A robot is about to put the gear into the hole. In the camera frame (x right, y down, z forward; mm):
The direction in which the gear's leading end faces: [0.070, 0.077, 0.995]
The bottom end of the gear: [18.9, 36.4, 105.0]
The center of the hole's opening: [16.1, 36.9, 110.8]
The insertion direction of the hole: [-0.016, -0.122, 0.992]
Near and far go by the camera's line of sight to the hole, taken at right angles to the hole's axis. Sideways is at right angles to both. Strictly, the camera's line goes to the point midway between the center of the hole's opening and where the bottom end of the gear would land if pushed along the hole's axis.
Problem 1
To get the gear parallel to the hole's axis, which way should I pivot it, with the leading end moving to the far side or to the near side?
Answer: Near side
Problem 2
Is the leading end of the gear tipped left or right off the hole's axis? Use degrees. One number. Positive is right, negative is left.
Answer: 0
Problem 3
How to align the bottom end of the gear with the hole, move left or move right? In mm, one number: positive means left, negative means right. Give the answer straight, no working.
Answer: 2.9
